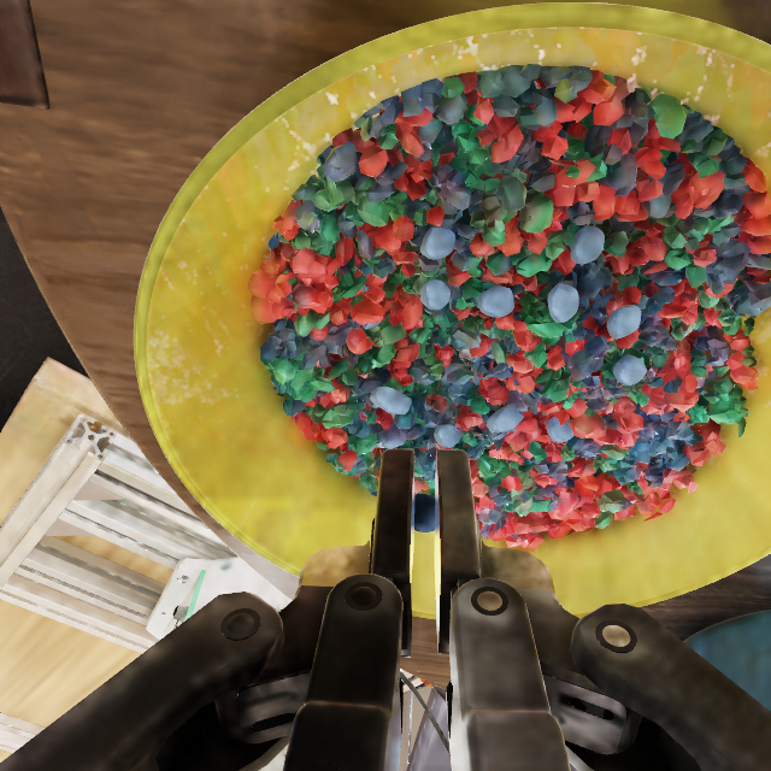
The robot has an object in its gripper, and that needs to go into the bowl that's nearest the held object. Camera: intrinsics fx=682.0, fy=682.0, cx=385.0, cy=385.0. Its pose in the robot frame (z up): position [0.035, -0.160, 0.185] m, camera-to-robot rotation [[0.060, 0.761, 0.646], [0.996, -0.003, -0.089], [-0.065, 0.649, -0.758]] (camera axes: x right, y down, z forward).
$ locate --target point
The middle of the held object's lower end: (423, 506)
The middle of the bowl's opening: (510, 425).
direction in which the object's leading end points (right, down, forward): [0.06, -0.47, 0.88]
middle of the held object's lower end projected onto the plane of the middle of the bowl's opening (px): (425, 450)
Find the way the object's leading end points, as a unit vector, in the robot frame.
[0.21, -0.02, -0.98]
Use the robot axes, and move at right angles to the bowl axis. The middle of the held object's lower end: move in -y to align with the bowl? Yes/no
no
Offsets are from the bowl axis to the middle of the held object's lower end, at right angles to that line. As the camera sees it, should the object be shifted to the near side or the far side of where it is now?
the near side
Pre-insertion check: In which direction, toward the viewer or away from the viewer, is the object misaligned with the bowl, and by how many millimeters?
Away from the viewer, 7.7 mm
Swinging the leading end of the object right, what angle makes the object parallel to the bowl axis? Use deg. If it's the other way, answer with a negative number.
1
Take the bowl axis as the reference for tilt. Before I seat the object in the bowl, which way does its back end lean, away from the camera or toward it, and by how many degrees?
Toward the camera, by 12 degrees.
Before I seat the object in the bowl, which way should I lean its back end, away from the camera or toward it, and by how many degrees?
Away from the camera, by 12 degrees.
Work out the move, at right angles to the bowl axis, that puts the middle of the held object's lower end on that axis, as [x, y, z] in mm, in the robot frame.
[-8.5, 20.0, 0.0]
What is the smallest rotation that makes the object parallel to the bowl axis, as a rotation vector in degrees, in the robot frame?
[1, 12, 0]
